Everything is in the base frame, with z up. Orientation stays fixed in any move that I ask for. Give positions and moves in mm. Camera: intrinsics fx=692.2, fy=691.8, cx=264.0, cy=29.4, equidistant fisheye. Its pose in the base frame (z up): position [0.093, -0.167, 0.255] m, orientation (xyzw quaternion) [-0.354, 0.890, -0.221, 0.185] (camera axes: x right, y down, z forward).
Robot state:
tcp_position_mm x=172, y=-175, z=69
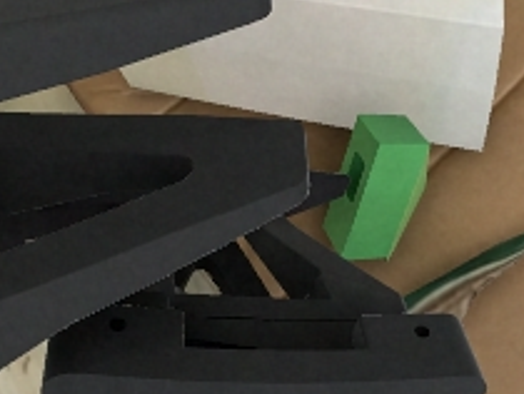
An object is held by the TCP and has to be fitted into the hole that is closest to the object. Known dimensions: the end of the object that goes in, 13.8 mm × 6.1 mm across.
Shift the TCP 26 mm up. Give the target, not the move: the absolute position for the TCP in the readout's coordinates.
x=172, y=-175, z=95
